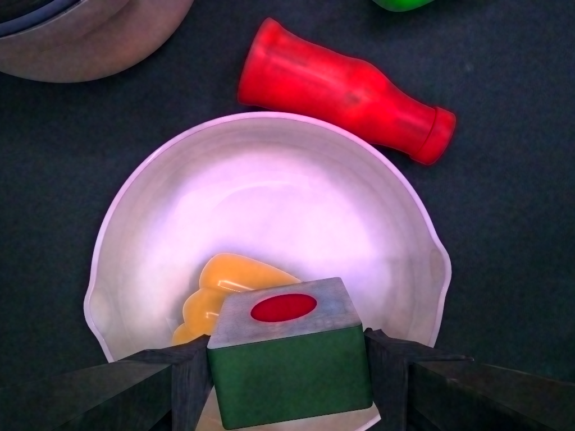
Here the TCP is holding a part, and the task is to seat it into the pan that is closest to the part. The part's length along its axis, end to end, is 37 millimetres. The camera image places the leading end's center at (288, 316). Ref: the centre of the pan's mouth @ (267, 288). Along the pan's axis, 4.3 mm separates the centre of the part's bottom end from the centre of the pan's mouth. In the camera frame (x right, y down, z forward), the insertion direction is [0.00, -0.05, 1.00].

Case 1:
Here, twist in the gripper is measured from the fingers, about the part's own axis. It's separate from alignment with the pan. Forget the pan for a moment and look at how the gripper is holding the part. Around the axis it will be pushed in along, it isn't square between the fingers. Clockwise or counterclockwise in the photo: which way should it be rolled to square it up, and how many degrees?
clockwise, 9.8 degrees

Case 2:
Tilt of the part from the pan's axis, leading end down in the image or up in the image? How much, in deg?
Up, 6.1°

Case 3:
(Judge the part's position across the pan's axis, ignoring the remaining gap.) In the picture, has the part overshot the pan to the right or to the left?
It has overshot to the right.

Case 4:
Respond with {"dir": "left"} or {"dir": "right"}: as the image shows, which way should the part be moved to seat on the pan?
{"dir": "left"}

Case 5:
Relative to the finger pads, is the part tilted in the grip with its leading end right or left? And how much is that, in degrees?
Left, 1.3°

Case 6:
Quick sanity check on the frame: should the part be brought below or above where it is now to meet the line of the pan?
Above
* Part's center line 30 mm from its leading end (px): (290, 364)
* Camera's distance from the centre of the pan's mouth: 13.8 cm
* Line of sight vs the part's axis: 23.0°
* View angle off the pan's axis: 13.4°
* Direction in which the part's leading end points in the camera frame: [-0.02, -0.16, 0.99]
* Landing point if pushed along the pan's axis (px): (288, 312)
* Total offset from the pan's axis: 10.7 mm
